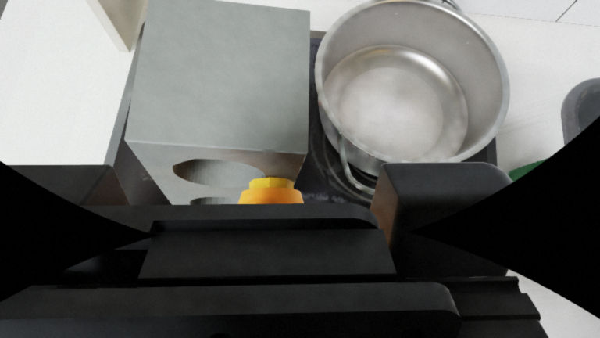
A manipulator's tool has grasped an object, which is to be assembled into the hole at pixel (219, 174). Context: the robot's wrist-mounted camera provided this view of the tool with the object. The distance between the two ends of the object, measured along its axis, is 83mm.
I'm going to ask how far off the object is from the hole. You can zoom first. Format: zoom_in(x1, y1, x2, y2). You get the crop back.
zoom_in(90, 0, 410, 320)
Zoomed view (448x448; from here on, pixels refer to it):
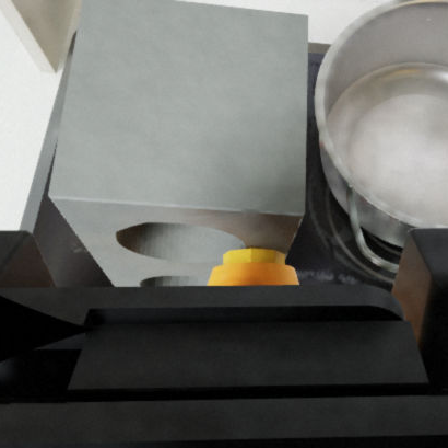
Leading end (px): (254, 254)
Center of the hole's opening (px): (181, 244)
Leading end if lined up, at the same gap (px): (180, 249)
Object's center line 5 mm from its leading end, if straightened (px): (253, 270)
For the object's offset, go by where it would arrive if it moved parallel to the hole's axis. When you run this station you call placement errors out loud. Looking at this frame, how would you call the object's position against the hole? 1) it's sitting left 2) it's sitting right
2
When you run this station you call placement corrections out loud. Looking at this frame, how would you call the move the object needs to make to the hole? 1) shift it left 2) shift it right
1
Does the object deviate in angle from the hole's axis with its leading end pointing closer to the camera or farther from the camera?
Closer
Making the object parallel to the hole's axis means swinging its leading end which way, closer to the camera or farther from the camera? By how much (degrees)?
Farther, 5 degrees
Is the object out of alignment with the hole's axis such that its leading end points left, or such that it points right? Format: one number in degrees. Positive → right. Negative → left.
-2
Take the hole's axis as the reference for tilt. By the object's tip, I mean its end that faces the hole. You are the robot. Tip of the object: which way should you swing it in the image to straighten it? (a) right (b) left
a
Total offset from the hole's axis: 22.0 mm
